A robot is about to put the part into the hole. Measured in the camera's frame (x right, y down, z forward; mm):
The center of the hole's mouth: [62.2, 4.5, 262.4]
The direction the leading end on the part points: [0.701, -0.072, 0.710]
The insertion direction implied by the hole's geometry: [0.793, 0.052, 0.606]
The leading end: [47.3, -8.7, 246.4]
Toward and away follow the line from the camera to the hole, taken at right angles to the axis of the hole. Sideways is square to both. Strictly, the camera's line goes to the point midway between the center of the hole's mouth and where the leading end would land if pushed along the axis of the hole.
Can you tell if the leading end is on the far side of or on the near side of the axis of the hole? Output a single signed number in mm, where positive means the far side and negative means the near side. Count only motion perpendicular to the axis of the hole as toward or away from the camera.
-2.8
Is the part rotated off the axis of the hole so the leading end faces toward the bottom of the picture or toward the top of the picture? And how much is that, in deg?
up, 6 degrees
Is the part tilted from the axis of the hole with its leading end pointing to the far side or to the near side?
far side
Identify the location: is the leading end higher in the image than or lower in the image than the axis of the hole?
higher
